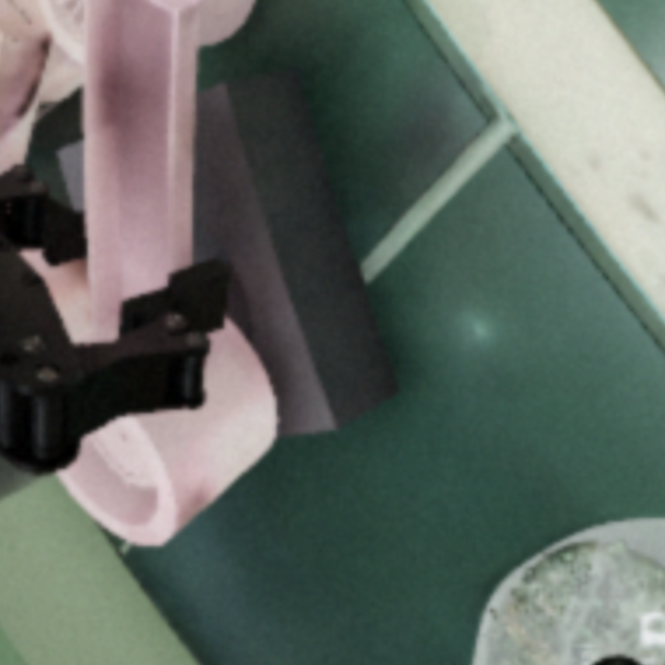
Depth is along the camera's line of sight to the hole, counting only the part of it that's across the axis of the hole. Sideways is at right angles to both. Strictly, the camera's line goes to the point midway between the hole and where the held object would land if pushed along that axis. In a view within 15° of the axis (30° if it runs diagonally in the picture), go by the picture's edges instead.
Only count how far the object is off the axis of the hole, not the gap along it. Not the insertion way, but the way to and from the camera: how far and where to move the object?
5.8 mm farther from the camera
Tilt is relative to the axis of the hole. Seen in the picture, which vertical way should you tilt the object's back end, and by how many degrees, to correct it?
Up, 9°
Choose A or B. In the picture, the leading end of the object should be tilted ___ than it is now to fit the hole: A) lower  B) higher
A
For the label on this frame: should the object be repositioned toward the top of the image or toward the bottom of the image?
Top
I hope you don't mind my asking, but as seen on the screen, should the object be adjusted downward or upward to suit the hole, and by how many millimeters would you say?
Upward, 21.5 mm
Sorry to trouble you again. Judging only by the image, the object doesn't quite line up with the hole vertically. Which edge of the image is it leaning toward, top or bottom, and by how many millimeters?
Bottom, 21.5 mm
